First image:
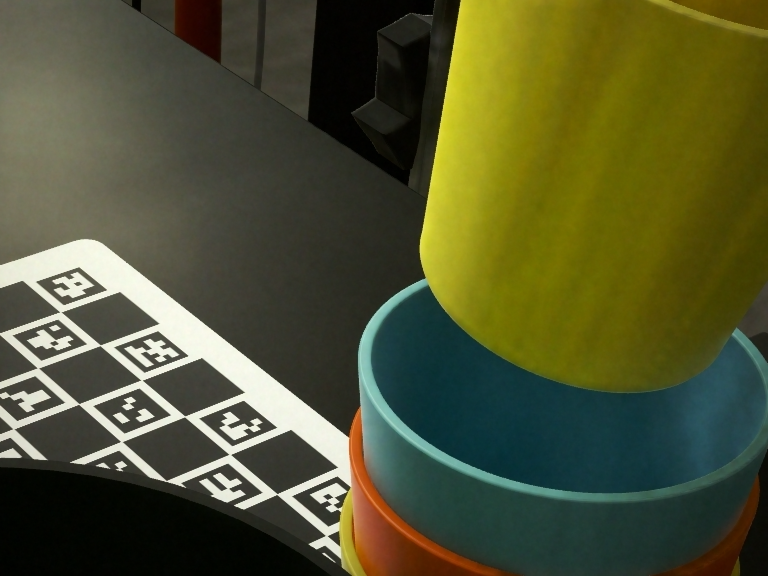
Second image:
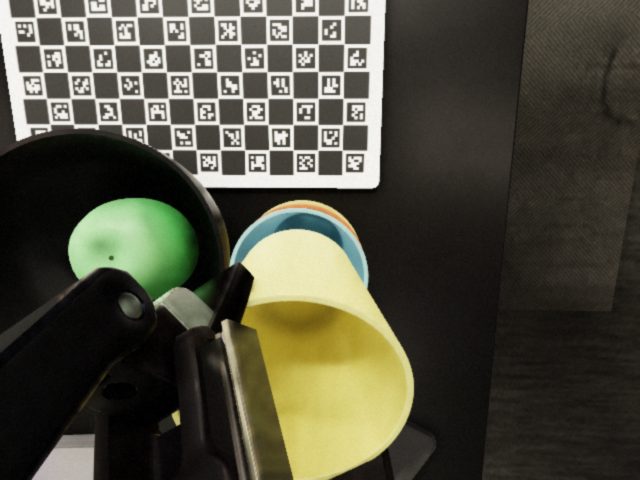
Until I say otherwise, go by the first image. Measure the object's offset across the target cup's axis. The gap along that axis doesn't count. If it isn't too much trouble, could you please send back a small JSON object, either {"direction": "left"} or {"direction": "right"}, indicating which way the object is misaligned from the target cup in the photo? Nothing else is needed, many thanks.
{"direction": "left"}

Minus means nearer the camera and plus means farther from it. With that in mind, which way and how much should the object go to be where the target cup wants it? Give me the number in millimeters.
-2.8 mm

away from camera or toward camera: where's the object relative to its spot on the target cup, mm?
away from camera, 2.8 mm

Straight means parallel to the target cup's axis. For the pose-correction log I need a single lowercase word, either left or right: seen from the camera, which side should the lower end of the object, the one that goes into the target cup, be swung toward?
right

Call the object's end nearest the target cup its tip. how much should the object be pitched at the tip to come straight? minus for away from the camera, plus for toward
+4.1°

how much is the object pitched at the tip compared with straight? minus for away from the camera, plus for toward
-4.1°
